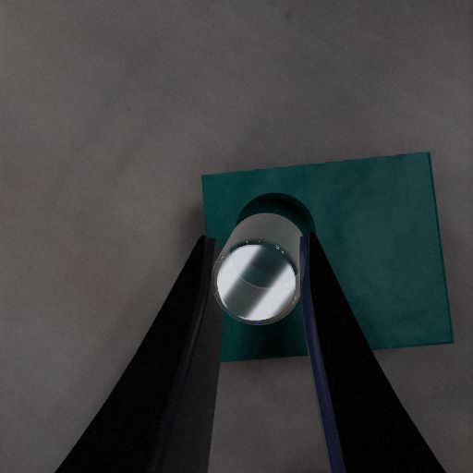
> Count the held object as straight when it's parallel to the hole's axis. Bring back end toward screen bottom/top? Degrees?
Toward screen top, 18°

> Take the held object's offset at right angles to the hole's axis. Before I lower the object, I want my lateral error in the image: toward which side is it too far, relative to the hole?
The left.

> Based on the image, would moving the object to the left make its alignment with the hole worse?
Yes

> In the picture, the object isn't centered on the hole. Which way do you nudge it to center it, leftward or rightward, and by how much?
Rightward, 2.2 mm

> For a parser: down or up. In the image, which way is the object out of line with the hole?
down

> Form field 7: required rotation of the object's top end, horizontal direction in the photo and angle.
Right, 5°

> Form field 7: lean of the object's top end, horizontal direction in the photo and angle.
Left, 5°
